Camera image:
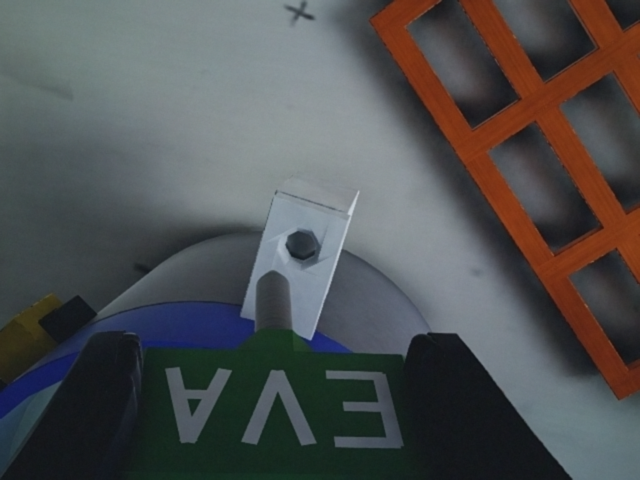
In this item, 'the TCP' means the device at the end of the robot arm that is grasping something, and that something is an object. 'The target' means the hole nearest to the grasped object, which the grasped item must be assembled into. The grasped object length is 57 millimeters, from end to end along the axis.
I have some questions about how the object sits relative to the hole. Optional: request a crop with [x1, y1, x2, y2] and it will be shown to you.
[110, 140, 390, 420]
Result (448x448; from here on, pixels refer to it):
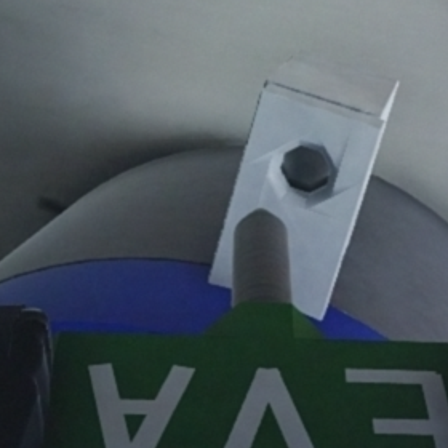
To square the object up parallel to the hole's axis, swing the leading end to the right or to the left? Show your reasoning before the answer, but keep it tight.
Leading end at (260, 215)
30 mm back along its center line: (263, 371)
If it were straight, that would be at (190, 315)
The difference has a component of 68.1 px to the right
At about 11.09 px/mm, that's 68.1 / 11.09 = 6.1 mm
Its back end leans asin(6.1 / 30) = 12° that way, so its leading end points to the left
Final answer: right
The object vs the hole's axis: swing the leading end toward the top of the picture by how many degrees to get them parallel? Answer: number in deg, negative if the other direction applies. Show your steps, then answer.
Leading end at (260, 215)
30 mm back along its center line: (263, 371)
If it were straight, that would be at (190, 315)
The difference has a component of 57.4 px toward the bottom of the picture
At about 10.54 px/mm, that's 57.4 / 10.54 = 5.4 mm
Its back end leans asin(5.4 / 30) = 10° that way, so its leading end points toward the top of the picture
Final answer: -10
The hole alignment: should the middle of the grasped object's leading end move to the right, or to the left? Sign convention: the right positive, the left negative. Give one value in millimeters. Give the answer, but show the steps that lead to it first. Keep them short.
Leading end at (260, 215), hole at (301, 174)
Gap along the axis ≈ 35.2 mm
Pushed straight in, it lands at (310, 143)
Its miss has a component of 9.5 px to the right
Scale that way ≈ 6.93 px/mm
Offset = 9.5 / 6.93 = 1.4 mm
Final answer: -1.4
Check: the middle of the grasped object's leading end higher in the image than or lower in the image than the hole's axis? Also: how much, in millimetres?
higher, 4.6 mm
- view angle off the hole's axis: 18°
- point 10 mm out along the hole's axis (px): (289, 193)
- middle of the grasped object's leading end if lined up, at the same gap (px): (249, 253)
